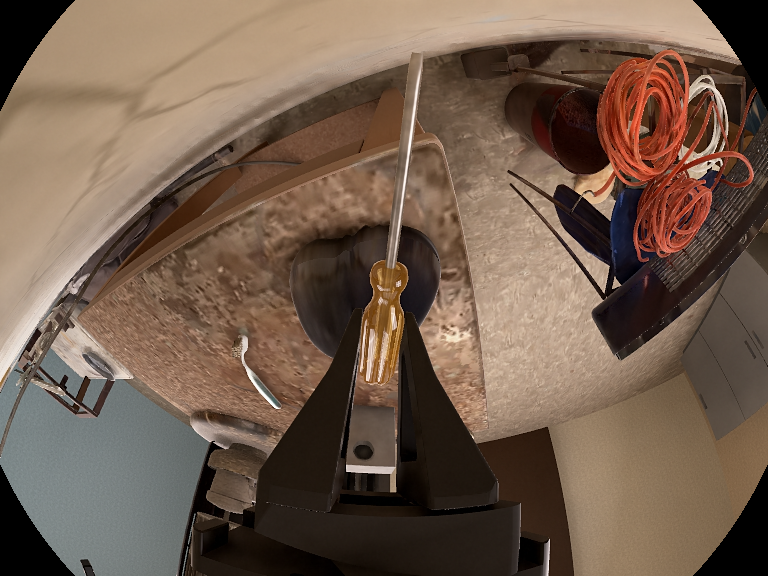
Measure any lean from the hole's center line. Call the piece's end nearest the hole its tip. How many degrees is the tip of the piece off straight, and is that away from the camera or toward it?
4°, toward the camera
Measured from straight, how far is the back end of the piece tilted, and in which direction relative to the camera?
4°, away from the camera
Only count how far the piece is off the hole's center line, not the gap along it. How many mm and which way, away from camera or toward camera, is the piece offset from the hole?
2 mm toward the camera.
